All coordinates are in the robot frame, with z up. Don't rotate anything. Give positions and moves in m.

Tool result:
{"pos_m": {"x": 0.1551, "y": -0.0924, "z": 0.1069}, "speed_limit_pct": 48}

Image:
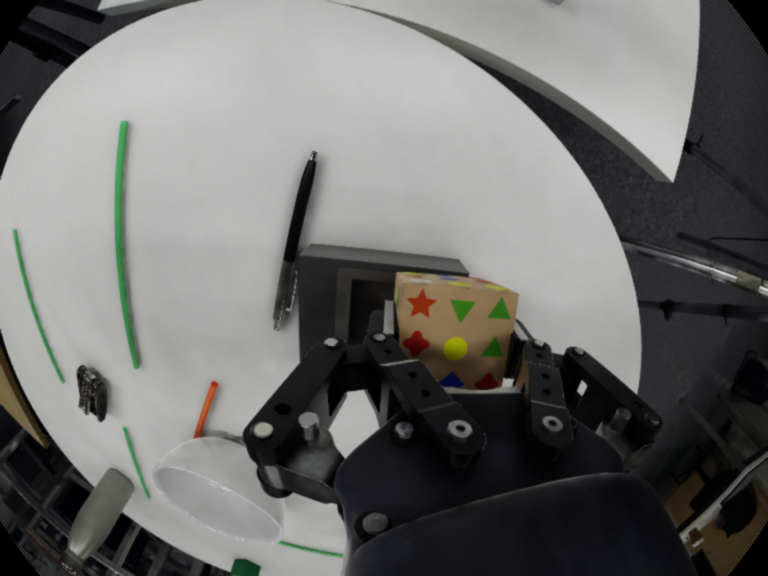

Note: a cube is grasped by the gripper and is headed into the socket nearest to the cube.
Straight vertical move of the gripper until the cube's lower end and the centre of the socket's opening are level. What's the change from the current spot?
{"x": 0.0000, "y": 0.0000, "z": -0.0054}
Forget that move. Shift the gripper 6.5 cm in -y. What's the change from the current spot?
{"x": 0.0000, "y": -0.0650, "z": 0.0000}
